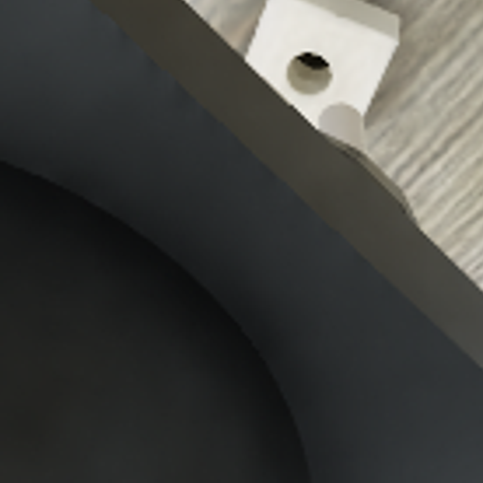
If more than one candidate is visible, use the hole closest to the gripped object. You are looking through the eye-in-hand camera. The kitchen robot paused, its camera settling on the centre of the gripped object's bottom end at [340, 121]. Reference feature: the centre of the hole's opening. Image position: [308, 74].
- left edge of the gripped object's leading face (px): [318, 117]
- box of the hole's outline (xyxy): [286, 53, 331, 95]
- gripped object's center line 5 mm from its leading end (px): [341, 134]
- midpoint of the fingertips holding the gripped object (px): [352, 194]
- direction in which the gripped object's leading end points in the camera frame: [0.01, -0.44, 0.90]
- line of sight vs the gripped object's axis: 28°
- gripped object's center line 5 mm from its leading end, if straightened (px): [338, 133]
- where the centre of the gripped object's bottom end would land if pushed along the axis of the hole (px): [350, 74]

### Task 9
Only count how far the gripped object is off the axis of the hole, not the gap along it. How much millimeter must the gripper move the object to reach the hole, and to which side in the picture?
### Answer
8.6 mm to the left

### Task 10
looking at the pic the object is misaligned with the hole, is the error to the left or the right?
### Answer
to the right

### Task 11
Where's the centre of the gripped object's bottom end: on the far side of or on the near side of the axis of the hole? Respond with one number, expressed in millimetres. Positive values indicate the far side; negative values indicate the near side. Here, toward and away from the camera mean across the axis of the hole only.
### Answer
-2.6

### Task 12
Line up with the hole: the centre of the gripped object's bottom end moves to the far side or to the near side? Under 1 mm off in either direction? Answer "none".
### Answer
far side

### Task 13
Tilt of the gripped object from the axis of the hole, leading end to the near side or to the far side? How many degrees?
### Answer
Can't tell exactly from this view: probably between 7° to the near side and 24° to the far side. A closer look or another angle would help.

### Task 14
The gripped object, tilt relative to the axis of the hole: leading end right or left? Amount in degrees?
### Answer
Hard to tell from this view: somewhere between 14° left and 16° right. A closer look or another angle would help.
